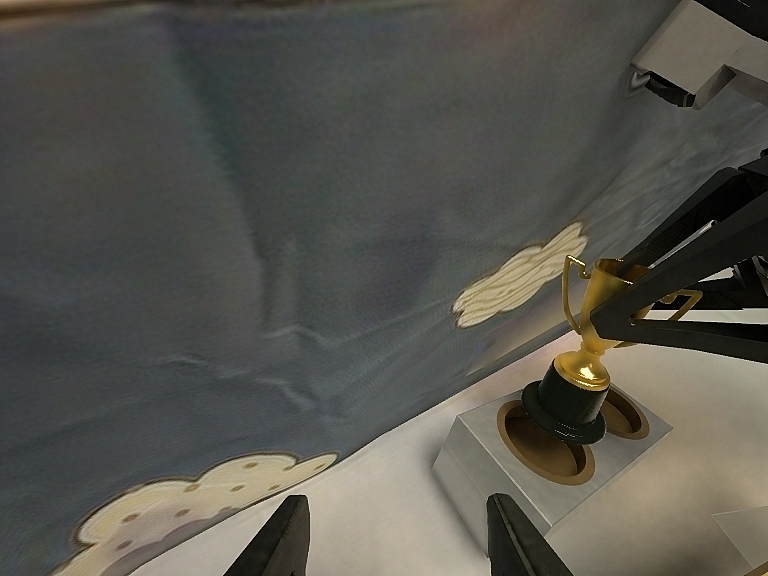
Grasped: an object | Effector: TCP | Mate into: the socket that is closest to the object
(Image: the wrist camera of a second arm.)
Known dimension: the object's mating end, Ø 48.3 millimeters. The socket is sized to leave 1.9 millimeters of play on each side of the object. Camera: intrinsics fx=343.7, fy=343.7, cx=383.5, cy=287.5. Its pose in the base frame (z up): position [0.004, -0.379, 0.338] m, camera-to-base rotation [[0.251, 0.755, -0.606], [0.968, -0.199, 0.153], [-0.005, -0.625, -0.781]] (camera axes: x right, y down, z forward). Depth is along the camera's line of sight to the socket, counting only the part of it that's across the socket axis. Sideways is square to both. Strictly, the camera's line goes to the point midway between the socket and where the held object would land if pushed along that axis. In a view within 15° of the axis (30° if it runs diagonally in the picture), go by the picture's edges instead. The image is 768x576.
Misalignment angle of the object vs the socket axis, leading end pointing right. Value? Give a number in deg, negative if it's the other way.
5

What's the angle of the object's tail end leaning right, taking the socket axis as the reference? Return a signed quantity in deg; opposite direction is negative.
-5

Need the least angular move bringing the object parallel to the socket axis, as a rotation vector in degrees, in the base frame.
[-6, 2, -2]

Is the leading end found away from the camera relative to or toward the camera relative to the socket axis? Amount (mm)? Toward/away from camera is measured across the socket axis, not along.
toward, 1 mm
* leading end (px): [561, 410]
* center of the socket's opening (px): [544, 437]
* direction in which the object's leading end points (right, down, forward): [-0.10, 0.87, 0.48]
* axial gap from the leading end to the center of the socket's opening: 26 mm
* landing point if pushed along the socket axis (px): [543, 438]
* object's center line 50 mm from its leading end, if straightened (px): [603, 347]
